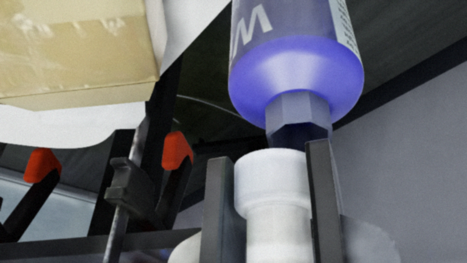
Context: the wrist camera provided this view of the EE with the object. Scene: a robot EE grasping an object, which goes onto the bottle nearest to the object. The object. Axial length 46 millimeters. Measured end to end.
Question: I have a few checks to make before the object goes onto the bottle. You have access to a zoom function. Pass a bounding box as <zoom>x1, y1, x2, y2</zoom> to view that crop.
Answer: <zoom>150, 63, 350, 263</zoom>
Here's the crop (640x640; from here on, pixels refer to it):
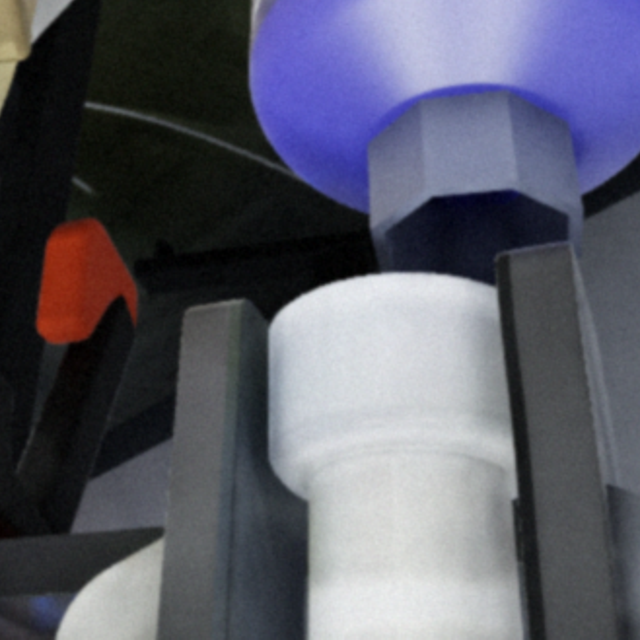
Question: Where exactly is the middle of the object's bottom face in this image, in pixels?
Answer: (402, 338)
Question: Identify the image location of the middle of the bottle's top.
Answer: (476, 244)
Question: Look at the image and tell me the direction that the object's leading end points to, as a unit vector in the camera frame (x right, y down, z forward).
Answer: [0.03, -0.84, 0.54]
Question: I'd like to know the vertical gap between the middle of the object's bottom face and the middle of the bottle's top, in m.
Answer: 0.009 m
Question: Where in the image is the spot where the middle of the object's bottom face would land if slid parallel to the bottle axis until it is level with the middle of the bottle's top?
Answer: (399, 270)
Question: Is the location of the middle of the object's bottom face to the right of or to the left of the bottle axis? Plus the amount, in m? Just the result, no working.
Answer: Left, 0.009 m
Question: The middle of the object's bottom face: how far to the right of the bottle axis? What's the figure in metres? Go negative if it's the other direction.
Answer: -0.009
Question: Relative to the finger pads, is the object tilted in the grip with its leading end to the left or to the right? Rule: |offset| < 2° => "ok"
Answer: ok
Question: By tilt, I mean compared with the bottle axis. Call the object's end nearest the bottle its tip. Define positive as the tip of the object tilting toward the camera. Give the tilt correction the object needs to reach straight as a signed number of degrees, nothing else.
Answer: -2
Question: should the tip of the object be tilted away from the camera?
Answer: yes
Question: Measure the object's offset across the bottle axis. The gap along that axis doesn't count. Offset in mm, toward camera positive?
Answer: -4 mm
